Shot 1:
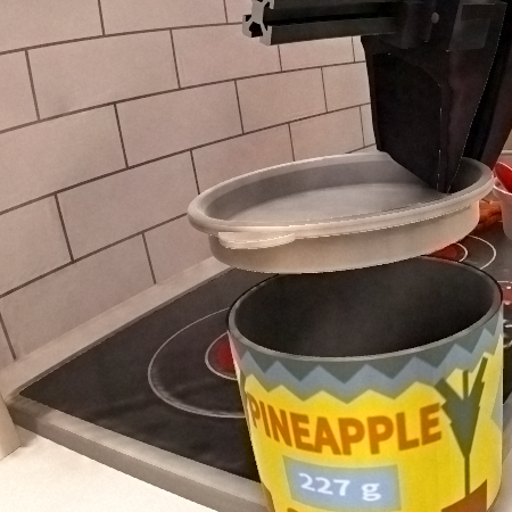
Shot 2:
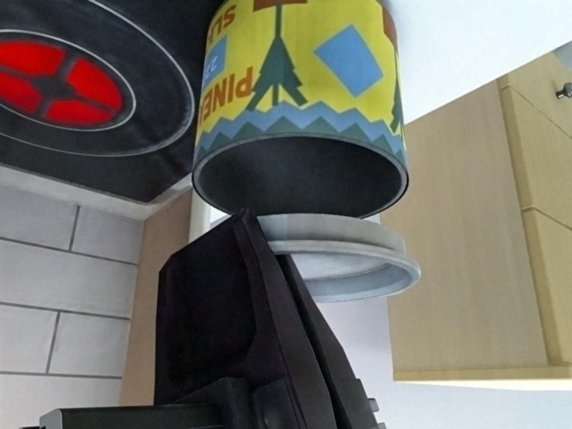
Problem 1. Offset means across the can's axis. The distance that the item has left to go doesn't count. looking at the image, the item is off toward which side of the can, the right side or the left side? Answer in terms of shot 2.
the right side
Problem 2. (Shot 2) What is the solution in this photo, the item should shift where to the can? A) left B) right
A
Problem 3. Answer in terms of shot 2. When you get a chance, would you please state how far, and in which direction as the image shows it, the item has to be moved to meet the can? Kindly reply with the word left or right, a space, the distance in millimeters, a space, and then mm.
left 0.8 mm
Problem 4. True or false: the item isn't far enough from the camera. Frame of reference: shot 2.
False
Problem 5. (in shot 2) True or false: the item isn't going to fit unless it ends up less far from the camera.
True
